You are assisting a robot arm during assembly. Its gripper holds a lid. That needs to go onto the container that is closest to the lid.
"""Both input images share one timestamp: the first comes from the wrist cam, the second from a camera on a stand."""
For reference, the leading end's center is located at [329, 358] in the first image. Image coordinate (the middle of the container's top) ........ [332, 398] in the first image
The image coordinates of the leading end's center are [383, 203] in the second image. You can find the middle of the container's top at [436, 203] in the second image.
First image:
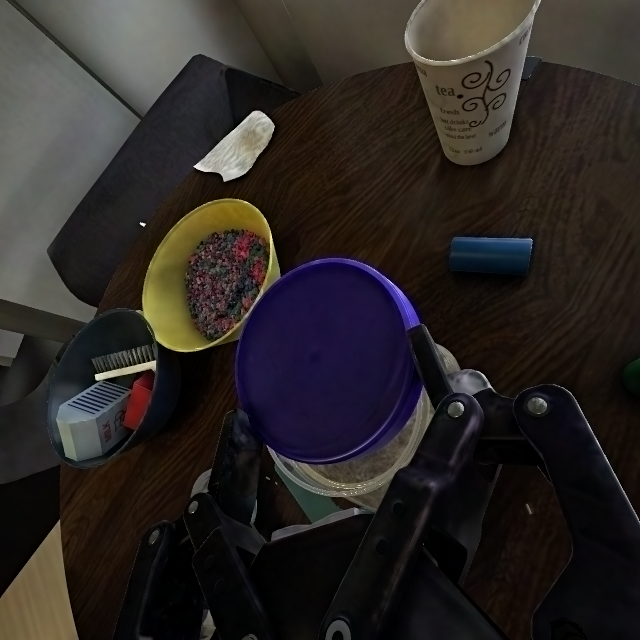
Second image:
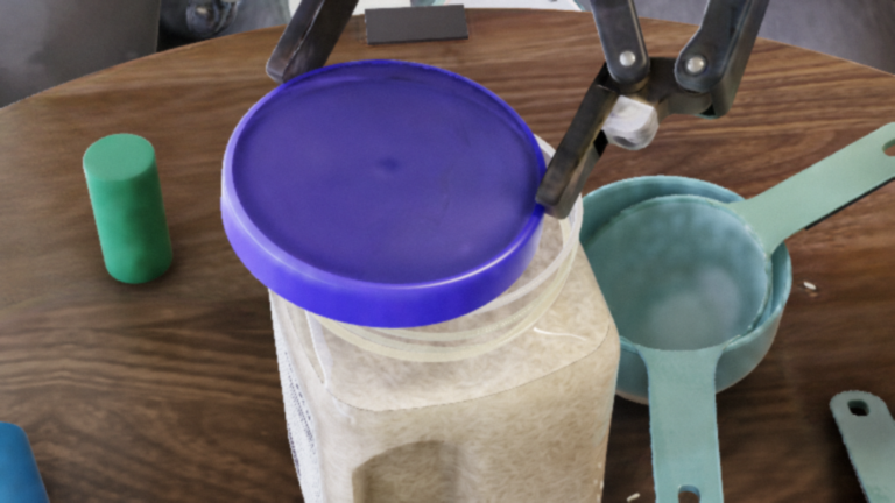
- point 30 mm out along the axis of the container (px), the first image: [305, 391]
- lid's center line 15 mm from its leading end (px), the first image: [313, 353]
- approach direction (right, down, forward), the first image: [0.42, 0.29, 0.86]
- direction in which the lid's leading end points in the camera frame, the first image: [0.49, 0.24, 0.84]
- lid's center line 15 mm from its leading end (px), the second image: [386, 168]
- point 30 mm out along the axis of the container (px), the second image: [435, 130]
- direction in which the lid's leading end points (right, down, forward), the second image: [-0.08, 0.65, 0.75]
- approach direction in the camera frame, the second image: [0.00, 0.69, 0.73]
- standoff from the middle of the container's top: 10 mm
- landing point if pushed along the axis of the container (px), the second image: [384, 226]
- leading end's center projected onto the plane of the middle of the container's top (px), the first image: [336, 362]
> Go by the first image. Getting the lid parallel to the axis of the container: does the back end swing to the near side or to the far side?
near side
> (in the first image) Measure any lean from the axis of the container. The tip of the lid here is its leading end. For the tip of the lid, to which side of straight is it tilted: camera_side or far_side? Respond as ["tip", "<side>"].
["tip", "camera_side"]
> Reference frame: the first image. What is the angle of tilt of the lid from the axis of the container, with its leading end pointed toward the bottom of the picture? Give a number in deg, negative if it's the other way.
-4
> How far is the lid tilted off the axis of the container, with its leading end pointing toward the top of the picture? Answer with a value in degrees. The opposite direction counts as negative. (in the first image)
4
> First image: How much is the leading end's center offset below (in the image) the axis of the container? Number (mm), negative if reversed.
-18
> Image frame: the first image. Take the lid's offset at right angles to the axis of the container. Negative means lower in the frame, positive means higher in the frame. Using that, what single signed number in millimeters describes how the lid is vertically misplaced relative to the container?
+18 mm
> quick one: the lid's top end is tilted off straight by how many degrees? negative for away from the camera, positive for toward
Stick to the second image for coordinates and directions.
+2°
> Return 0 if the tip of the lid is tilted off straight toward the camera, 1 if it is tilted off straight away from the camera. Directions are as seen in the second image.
1
